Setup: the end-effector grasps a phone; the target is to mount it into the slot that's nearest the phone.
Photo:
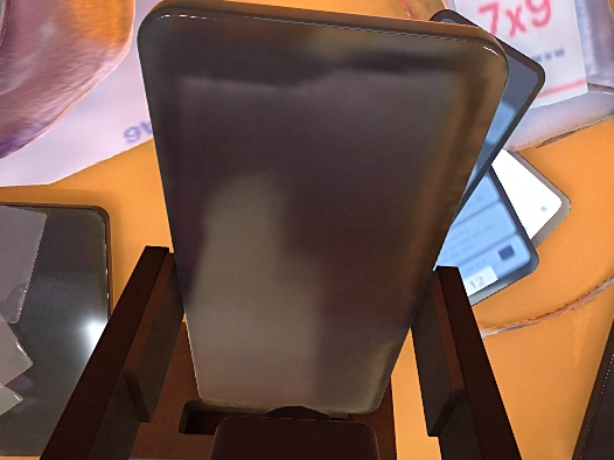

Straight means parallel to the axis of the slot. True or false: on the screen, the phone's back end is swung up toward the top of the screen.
True
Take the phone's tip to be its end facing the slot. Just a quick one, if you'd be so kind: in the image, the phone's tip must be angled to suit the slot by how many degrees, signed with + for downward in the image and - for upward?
-6.1°
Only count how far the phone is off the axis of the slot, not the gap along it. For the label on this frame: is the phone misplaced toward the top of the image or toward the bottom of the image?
Top
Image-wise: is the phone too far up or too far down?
Too far up
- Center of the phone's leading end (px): [289, 400]
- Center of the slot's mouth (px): [268, 420]
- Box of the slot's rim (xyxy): [177, 399, 353, 441]
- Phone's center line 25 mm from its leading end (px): [292, 372]
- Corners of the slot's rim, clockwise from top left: [184, 399], [353, 408], [353, 441], [177, 433]
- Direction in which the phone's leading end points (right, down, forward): [-0.10, 0.77, 0.63]
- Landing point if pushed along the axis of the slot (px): [287, 417]
